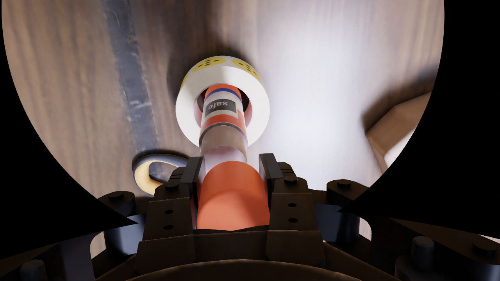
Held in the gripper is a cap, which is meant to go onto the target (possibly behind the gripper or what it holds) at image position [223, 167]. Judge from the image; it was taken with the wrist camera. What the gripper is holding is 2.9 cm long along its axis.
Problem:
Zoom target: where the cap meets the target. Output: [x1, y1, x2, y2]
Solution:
[110, 80, 310, 280]
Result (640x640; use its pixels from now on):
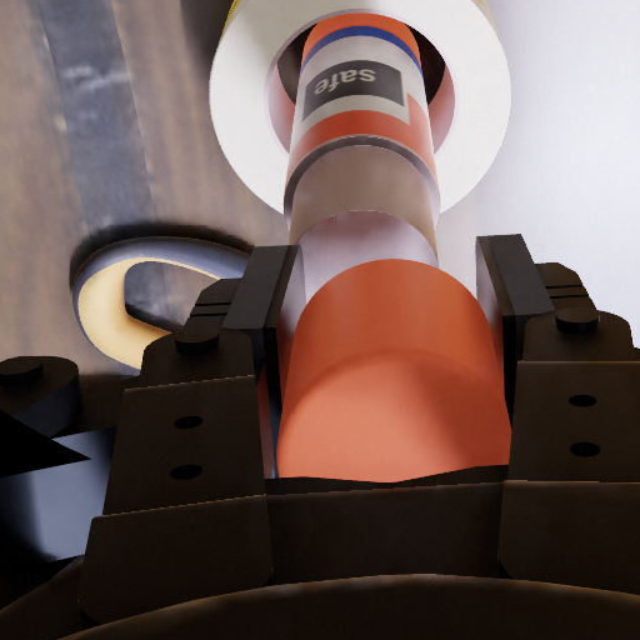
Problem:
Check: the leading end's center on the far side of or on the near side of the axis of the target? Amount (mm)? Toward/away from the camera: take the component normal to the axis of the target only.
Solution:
Near side, 2.1 mm
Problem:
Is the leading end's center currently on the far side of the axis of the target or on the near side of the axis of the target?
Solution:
Near side
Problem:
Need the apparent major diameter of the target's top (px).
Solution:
157 px
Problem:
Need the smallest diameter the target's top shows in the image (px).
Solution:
133 px
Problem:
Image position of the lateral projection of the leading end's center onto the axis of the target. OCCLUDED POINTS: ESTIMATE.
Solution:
(363, 365)
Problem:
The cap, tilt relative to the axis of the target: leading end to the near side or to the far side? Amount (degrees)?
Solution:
Far side, 10°
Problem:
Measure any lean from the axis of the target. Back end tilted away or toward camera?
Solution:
toward
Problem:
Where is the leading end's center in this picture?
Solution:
(392, 351)
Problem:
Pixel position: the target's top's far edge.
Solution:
(364, 344)
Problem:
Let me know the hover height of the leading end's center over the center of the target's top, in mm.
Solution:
23.0 mm
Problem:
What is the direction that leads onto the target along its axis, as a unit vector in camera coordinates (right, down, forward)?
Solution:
[-0.07, -0.45, 0.89]
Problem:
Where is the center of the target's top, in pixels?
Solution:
(362, 278)
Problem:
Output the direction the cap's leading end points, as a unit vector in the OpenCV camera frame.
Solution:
[-0.06, -0.29, 0.95]
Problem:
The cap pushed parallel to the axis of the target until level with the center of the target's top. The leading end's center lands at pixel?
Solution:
(388, 266)
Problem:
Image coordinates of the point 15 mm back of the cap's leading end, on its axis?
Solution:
(394, 404)
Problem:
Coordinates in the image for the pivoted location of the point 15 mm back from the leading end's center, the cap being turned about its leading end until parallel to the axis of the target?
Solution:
(396, 421)
